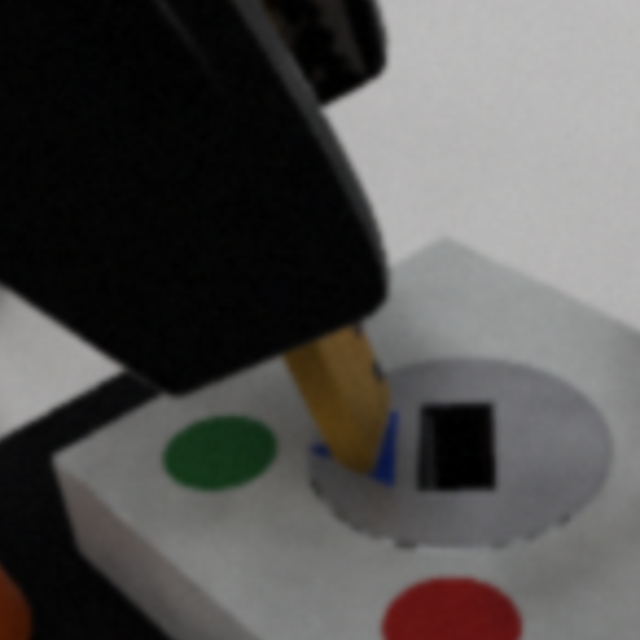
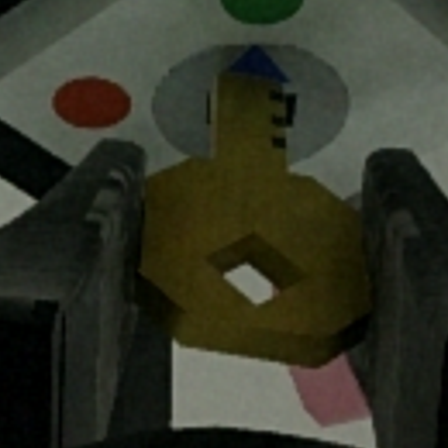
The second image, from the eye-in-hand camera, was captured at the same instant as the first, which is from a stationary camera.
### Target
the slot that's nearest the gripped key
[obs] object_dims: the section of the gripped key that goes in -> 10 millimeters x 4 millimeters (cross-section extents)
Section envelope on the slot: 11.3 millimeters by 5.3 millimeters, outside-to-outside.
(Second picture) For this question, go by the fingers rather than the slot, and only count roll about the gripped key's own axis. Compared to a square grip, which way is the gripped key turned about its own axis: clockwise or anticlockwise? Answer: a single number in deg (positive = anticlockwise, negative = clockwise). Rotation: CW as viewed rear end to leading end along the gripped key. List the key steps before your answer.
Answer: Across its leading end, its midline runs from (217, 73) to (276, 84)
Square in the fingers, that would run from (216, 77) to (277, 80)
So it's rolled about 9° clockwise
Answer: -9
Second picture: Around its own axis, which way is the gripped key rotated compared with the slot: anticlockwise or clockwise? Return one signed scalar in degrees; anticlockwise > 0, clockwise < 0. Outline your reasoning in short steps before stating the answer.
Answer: Across its leading end, its midline runs from (217, 73) to (276, 84)
Matched to the slot, that would run from (216, 78) to (277, 80)
So it's rolled about 9° clockwise
Answer: -9
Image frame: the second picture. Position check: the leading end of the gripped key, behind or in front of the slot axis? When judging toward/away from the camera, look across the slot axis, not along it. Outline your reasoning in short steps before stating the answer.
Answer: The second picture: leading end at (247, 79), slot at (250, 109)
The first picture: leading end at (373, 446), slot at (456, 445)
Let g be the gap along the axis, d the offset away from the second picture's camera, and s the offset to the right in the second picture
s ≈ -0.4 mm
In the second picture it looks -4.4 mm out along the axis: 0.76 g + 0.64 d = -4.4
In the first picture it looks -8.1 mm across the axis (right is positive): 1.0 d - 0.04 s = -8.1
Solving: g = 1.0 mm, d = -8.1 mm
Answer: In front
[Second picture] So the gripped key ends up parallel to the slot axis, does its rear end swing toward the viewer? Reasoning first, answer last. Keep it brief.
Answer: If it were straight, the gripped key would be seen about 49° from end-on
It's seen about 33° from end-on
Its rear end leans 49 - 33 = 16° toward the viewer, so its leading end points away from the viewer
Answer: No
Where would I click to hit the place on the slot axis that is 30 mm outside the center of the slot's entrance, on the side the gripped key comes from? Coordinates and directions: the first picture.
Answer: (442, 178)
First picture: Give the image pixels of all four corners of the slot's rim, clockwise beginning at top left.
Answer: (426, 408), (486, 406), (488, 485), (424, 486)
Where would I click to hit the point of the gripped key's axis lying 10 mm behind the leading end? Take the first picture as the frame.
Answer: (337, 371)
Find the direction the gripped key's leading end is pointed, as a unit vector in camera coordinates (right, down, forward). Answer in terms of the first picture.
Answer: [0.41, 0.71, 0.57]
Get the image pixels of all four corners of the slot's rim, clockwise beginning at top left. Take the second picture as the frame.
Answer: (211, 95), (292, 97), (289, 123), (210, 122)
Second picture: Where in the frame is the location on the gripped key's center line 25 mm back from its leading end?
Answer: (249, 184)
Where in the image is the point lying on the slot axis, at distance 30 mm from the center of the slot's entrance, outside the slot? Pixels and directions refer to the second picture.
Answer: (257, 282)
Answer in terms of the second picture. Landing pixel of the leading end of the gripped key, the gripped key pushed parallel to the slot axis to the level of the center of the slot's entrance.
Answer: (246, 73)
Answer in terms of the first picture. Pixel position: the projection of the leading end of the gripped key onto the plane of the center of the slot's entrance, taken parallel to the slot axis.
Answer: (374, 454)
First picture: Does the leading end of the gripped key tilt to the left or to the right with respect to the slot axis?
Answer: Right
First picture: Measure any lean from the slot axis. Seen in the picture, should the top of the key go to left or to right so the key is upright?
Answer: right
